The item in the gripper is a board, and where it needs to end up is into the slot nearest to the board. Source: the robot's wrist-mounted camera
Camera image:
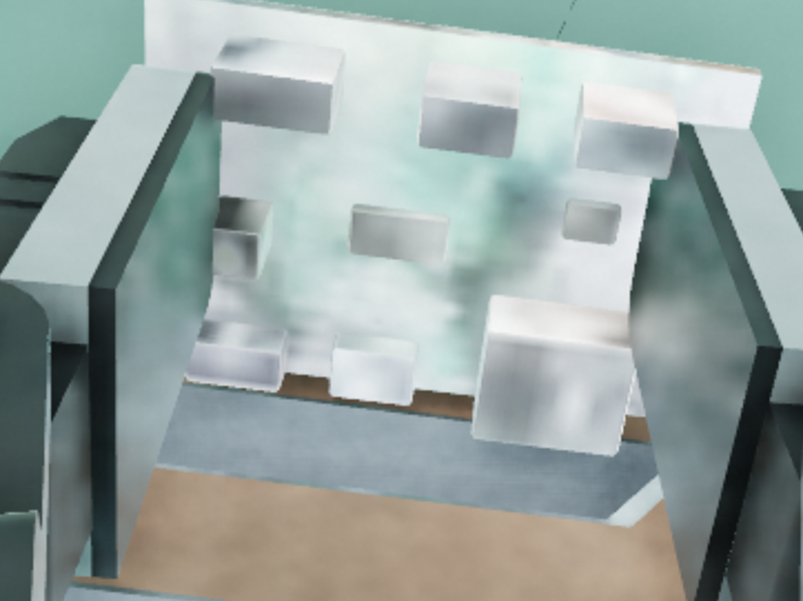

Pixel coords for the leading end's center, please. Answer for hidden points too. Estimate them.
(411,407)
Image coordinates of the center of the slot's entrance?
(382,449)
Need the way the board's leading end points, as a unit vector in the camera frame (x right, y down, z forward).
[-0.13, 0.86, 0.50]
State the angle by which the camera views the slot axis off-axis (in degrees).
51°
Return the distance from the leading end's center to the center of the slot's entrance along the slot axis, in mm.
2.6 mm
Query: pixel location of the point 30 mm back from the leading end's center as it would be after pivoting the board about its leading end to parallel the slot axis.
(446,127)
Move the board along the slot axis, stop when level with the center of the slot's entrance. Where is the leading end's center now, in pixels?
(408,428)
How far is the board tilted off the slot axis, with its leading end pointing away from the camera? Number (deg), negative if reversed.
3
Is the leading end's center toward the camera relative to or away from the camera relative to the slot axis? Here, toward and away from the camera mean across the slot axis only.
away
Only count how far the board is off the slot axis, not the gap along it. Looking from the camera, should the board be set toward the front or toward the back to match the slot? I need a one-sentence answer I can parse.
It should be set toward the front.
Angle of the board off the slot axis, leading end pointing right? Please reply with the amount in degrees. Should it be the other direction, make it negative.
0
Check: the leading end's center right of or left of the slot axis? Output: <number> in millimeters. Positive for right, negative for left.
2.2
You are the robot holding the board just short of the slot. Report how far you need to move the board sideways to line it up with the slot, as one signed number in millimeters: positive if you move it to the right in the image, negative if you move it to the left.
-2.2 mm
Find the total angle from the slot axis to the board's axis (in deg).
3°
